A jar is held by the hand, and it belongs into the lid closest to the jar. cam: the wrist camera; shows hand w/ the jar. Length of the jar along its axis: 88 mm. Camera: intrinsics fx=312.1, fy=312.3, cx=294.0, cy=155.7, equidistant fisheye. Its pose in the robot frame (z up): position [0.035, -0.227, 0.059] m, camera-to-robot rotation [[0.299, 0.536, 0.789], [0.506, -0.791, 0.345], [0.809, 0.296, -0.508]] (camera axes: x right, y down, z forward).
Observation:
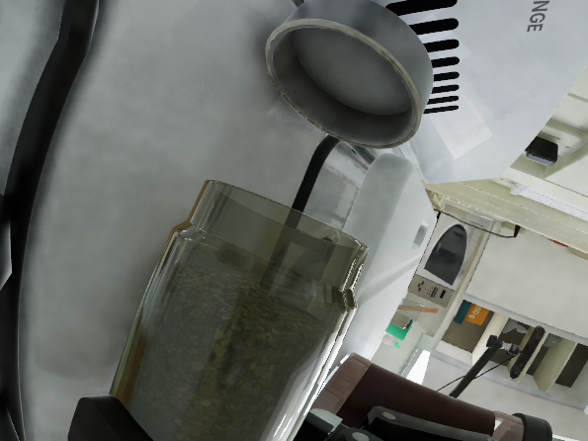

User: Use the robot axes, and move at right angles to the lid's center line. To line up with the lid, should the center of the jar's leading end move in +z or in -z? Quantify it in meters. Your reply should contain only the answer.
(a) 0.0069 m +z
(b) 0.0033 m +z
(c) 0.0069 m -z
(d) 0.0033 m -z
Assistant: d
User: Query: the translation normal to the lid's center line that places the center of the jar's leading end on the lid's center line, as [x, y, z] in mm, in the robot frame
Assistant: [-5.3, 0.0, -3.3]
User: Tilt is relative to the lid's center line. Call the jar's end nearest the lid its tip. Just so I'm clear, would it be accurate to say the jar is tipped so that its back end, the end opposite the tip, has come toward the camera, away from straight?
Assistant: No
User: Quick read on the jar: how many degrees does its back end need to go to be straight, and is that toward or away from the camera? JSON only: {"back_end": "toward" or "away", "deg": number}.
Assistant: {"back_end": "toward", "deg": 3.6}
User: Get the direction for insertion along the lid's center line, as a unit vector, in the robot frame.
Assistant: [0.00, 1.00, 0.01]
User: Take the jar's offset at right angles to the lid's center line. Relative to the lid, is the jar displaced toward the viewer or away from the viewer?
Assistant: Away from the viewer
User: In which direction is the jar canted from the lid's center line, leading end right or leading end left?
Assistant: left
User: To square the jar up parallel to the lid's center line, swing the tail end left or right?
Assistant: left
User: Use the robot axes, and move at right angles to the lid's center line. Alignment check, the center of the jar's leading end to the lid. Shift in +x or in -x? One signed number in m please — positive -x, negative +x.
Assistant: 0.0053
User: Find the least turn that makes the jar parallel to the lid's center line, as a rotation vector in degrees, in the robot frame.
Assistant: [6, 0, -8]
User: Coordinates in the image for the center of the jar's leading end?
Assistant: [286, 217]
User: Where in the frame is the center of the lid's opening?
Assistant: [337, 93]
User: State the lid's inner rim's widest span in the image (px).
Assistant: 157 px
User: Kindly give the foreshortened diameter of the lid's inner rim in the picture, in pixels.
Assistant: 90 px
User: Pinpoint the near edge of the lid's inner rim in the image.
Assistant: [363, 44]
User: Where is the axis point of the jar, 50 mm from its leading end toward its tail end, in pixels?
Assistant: [206, 400]
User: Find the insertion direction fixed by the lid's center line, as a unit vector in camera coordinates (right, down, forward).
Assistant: [0.51, -0.79, 0.34]
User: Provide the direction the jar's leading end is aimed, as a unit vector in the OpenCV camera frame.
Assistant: [0.38, -0.88, 0.29]
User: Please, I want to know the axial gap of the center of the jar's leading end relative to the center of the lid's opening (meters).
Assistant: 0.0337 m
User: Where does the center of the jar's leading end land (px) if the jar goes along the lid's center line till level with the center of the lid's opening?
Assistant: [351, 109]
